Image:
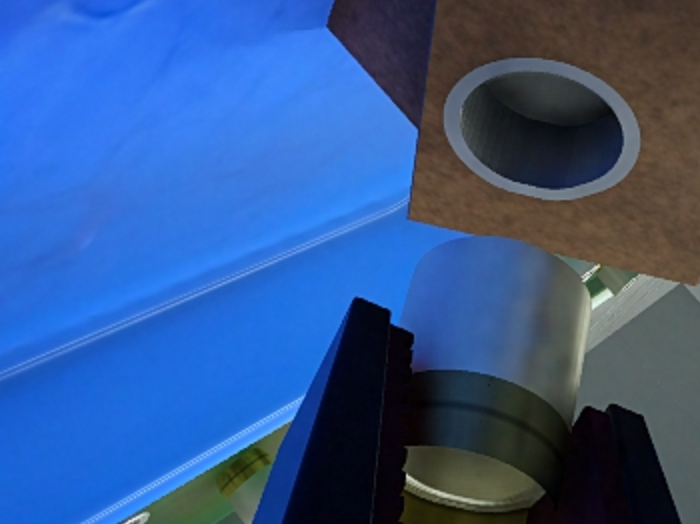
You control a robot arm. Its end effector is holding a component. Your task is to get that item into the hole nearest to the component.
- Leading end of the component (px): (502, 293)
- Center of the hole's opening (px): (541, 132)
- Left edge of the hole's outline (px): (460, 113)
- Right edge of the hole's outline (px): (621, 151)
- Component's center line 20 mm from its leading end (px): (472, 425)
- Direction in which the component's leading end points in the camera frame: [0.16, -0.74, 0.65]
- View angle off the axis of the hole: 46.3°
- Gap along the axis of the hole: 32.1 mm
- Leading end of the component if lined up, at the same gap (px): (500, 307)
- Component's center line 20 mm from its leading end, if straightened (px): (471, 425)
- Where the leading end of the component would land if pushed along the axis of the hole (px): (543, 118)

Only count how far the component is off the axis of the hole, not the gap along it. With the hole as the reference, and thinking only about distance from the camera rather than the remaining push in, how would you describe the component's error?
Closer to the camera than the target

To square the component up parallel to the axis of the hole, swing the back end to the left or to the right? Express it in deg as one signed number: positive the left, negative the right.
+0.4
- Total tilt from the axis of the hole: 0.4°
